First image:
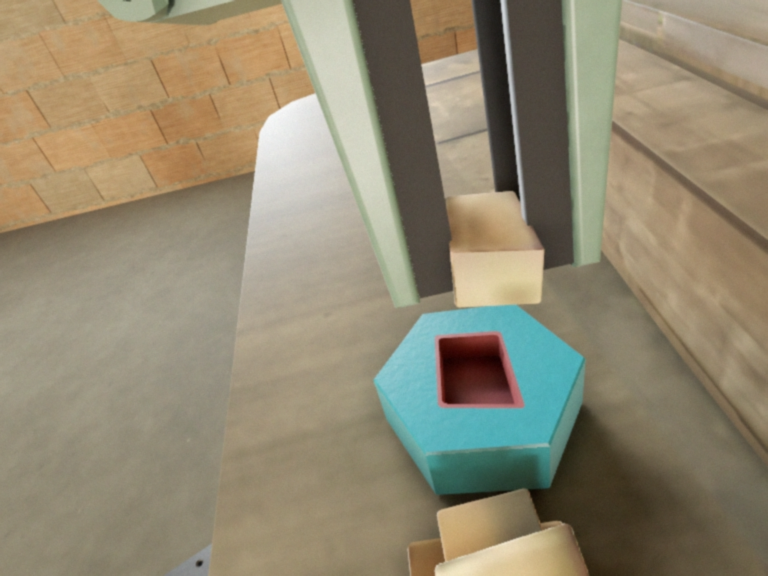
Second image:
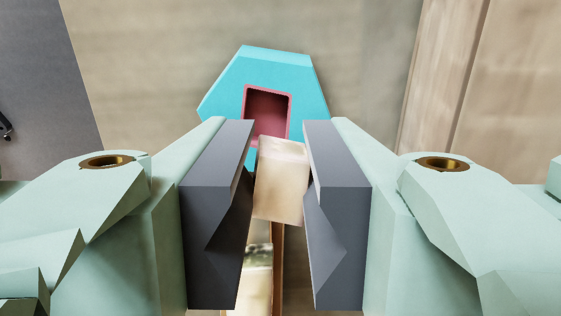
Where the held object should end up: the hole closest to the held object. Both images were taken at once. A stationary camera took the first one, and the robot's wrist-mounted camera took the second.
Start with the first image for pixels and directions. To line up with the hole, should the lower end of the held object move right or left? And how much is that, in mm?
Left, 5.4 mm

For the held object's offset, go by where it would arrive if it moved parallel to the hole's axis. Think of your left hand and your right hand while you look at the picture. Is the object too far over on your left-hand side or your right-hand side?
It's too far over on the right-hand side.

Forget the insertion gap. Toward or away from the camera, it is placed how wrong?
Too much toward the camera

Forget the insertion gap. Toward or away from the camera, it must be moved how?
Away from the camera

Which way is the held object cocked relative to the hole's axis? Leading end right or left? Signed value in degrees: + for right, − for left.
0

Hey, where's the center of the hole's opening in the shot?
(475, 368)

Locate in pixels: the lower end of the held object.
(491, 274)

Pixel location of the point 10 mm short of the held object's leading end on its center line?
(487, 230)

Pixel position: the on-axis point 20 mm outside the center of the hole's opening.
(467, 305)

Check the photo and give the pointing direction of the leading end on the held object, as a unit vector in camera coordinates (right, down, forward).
[0.21, 0.77, 0.61]

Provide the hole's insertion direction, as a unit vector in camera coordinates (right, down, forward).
[0.20, 0.76, 0.61]

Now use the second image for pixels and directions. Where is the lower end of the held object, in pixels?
(280, 169)

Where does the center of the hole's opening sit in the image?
(266, 121)

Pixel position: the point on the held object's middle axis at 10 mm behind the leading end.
(280, 188)

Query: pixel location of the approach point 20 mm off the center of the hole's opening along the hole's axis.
(264, 145)

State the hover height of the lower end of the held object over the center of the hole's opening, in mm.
29.3 mm

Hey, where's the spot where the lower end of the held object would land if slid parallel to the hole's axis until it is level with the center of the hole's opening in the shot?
(280, 129)

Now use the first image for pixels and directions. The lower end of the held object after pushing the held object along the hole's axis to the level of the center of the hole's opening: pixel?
(500, 374)
